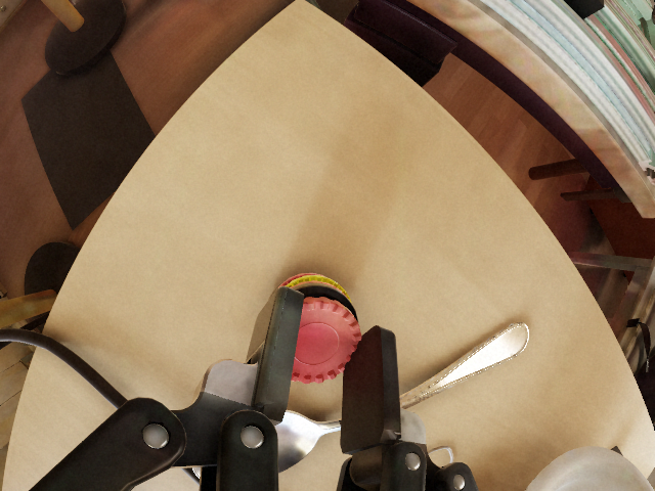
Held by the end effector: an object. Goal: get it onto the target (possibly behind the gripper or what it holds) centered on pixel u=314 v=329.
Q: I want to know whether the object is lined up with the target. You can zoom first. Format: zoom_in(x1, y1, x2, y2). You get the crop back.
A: zoom_in(230, 240, 390, 400)
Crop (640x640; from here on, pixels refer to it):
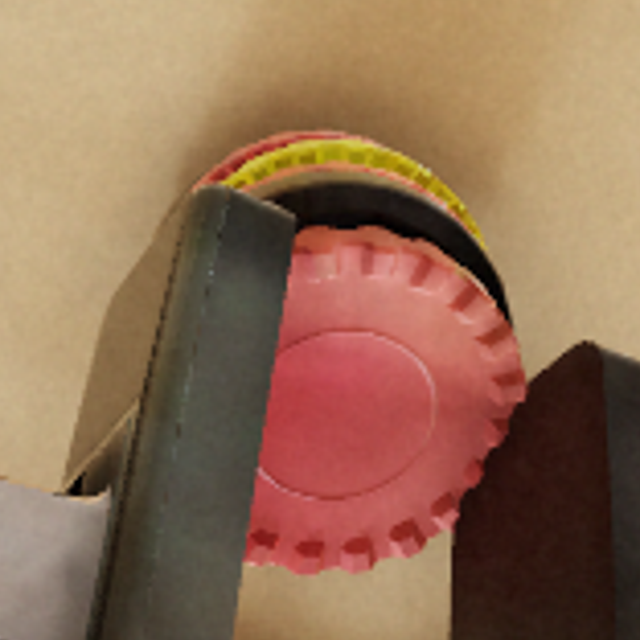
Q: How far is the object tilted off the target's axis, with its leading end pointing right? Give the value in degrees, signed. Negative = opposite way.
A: 0
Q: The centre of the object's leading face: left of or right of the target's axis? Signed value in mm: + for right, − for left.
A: -1.6
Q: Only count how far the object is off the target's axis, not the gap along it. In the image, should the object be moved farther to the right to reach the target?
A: Yes
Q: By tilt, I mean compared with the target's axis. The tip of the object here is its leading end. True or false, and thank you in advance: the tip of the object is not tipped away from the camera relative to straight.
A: True
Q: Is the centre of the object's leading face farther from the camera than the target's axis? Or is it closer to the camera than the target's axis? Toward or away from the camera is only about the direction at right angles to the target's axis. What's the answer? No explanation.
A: farther
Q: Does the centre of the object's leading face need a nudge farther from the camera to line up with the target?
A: no
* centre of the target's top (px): [339, 358]
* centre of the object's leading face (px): [332, 394]
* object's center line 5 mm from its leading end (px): [342, 423]
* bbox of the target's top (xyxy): [154, 182, 516, 521]
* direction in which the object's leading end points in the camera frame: [-0.21, -0.21, 0.96]
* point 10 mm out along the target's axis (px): [354, 396]
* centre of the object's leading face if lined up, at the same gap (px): [342, 367]
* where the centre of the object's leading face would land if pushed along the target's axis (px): [328, 385]
